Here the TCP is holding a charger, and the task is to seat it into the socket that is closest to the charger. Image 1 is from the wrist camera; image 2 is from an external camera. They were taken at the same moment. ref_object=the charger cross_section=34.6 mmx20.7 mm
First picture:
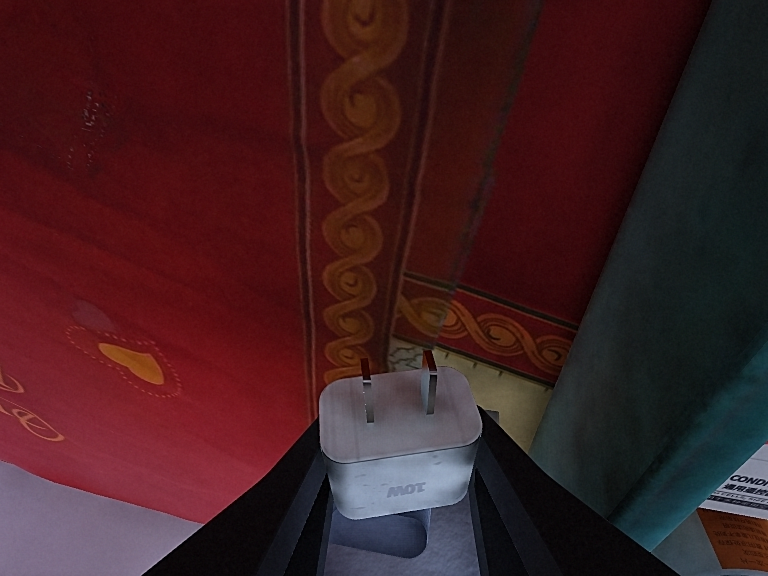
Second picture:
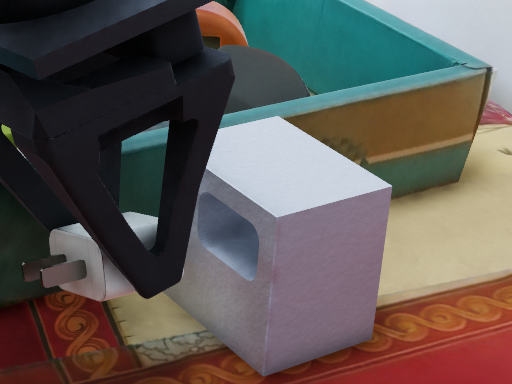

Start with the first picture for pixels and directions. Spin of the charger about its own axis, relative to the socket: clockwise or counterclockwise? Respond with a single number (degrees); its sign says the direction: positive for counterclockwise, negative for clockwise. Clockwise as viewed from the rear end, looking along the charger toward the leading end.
18
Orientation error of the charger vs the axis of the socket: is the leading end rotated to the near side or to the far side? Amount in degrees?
far side, 1°
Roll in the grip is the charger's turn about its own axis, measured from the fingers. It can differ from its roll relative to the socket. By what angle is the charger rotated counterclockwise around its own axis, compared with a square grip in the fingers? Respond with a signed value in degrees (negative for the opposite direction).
9
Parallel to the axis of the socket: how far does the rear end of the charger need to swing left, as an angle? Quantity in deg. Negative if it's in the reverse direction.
-1
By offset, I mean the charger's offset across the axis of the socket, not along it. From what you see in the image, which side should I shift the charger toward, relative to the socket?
The left
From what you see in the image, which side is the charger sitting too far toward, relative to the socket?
The right
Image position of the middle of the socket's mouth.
(371,510)
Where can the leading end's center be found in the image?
(398,472)
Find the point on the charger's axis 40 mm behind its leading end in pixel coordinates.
(398,382)
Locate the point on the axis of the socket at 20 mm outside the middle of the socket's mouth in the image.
(368,479)
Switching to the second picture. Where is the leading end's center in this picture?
(155,245)
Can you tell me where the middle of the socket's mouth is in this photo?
(227,235)
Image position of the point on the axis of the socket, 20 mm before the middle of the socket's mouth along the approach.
(177,249)
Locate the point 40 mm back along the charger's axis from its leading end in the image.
(49,271)
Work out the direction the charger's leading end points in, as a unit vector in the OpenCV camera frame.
[0.80, -0.19, 0.57]
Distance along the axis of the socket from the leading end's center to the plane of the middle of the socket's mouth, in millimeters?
23 mm
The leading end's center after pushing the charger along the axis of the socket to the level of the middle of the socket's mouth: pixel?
(213,229)
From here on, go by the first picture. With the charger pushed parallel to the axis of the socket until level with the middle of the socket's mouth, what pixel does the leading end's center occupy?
(398,510)
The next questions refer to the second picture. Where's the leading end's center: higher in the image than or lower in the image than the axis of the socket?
higher
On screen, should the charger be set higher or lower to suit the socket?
lower
